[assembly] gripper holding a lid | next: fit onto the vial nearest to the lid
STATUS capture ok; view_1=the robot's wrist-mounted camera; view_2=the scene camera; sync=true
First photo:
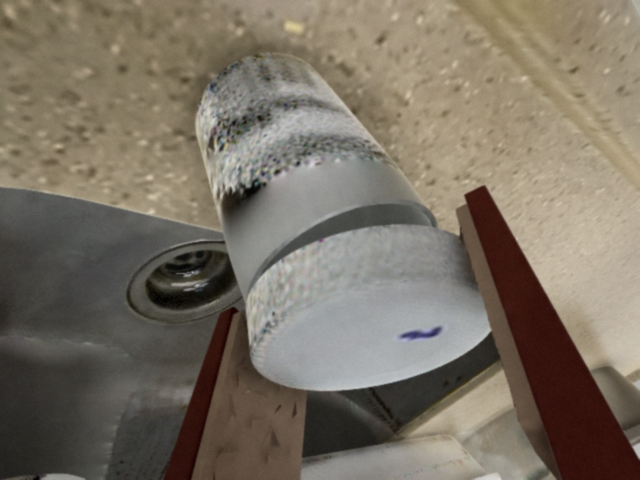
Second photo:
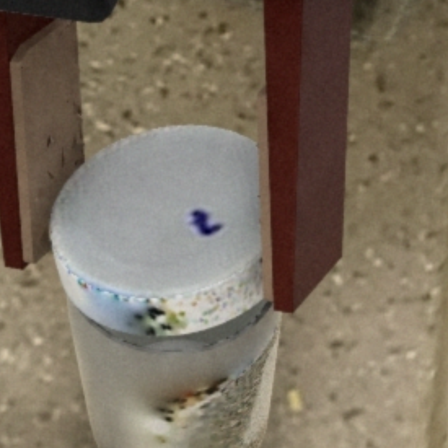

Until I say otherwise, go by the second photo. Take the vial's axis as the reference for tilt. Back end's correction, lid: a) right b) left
a

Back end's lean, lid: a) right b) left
b

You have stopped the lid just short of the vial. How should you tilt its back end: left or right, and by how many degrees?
Right, 8.9°

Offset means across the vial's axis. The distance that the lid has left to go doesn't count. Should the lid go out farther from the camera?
Yes

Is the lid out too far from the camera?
No

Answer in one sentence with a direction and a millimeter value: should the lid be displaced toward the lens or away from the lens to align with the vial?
It should be displaced 1 mm away from the lens.

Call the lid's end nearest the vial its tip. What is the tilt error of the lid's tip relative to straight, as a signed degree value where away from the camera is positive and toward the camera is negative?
-9.9°

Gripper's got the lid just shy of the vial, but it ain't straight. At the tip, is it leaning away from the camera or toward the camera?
Toward

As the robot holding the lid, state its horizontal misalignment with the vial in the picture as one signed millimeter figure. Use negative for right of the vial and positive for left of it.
-1 mm

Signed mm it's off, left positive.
-1 mm

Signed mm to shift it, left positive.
1 mm
